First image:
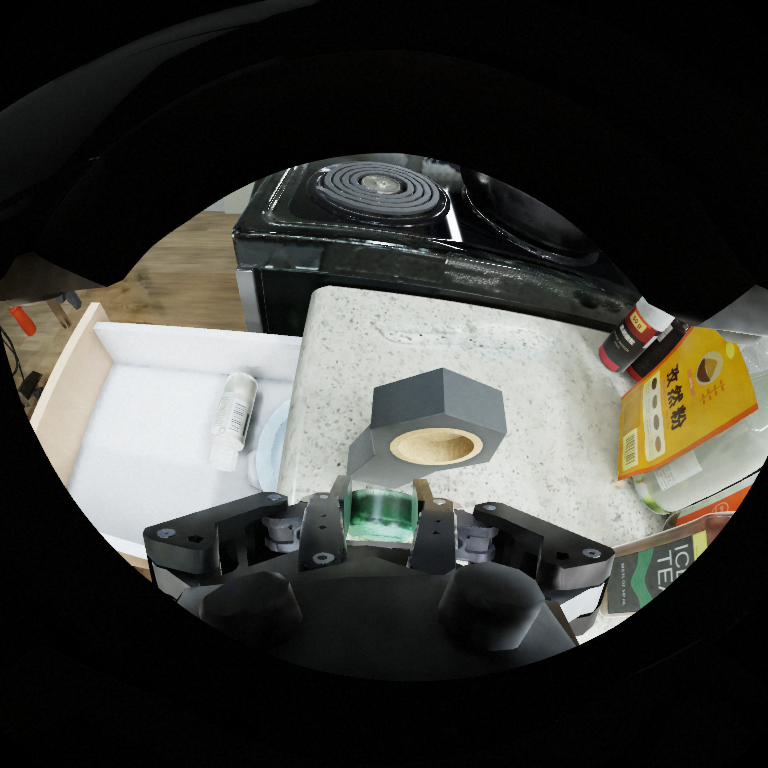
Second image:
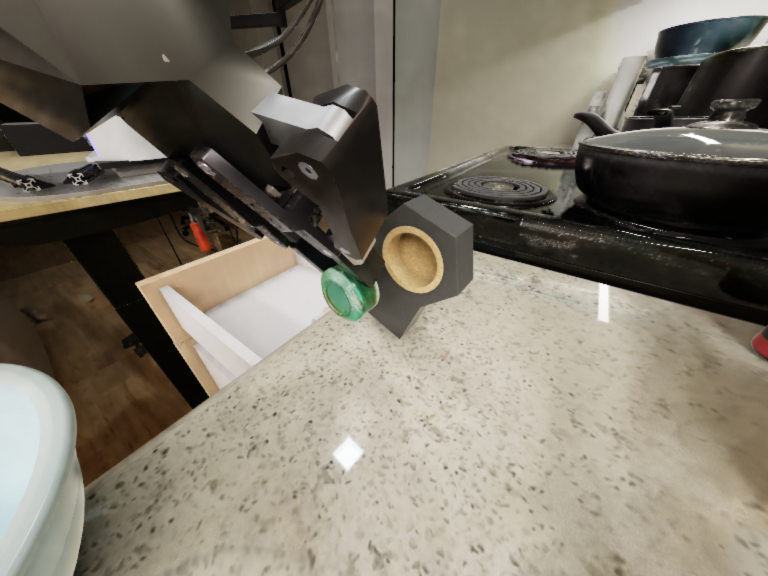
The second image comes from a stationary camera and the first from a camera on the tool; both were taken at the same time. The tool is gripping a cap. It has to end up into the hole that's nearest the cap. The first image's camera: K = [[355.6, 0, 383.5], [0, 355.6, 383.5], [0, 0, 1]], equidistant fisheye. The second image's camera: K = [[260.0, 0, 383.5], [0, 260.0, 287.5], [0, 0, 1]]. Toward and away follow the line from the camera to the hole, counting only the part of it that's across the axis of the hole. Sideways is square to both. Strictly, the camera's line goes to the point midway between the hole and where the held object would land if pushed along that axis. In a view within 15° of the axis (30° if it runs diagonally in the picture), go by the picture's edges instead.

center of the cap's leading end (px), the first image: (382, 499)
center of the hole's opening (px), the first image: (436, 448)
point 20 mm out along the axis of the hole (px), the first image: (436, 483)
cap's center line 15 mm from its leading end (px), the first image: (380, 525)
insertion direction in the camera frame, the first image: [0.06, -0.83, 0.55]
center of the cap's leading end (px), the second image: (359, 284)
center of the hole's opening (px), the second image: (410, 261)
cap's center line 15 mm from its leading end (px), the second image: (344, 293)
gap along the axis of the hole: 27 mm
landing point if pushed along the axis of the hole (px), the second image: (382, 269)
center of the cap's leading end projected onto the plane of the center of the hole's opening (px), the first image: (385, 454)
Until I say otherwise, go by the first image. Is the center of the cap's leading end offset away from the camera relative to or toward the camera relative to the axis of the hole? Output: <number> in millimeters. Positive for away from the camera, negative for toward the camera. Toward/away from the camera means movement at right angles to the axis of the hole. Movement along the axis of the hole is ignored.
10
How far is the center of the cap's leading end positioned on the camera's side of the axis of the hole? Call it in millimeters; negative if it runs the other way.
-10
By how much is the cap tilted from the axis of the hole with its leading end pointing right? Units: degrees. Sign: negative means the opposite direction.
1
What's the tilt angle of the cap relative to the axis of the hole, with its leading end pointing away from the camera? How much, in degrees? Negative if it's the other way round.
0
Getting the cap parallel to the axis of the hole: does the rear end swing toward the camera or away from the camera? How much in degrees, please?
0°
